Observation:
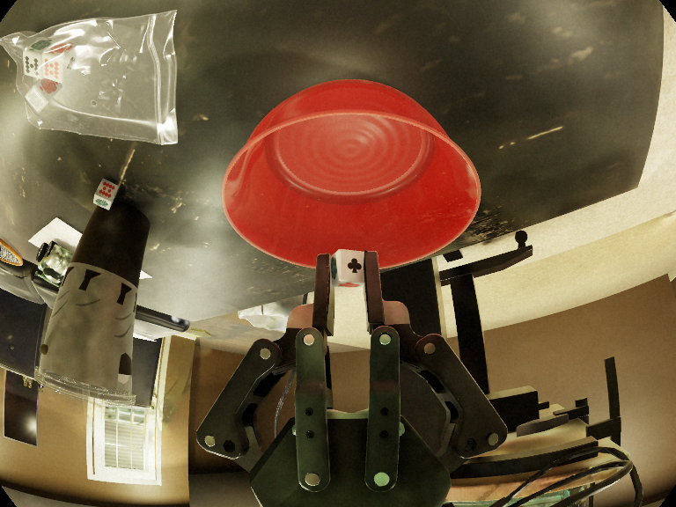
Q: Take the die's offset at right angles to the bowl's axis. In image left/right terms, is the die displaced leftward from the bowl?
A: Yes
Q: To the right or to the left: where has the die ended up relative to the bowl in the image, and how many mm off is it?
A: To the left, 2 mm
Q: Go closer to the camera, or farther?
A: Closer.
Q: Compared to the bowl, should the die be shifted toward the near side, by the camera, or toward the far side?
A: Toward the near side, 20 mm.
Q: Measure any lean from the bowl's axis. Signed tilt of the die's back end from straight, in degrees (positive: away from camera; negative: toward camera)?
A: +10°
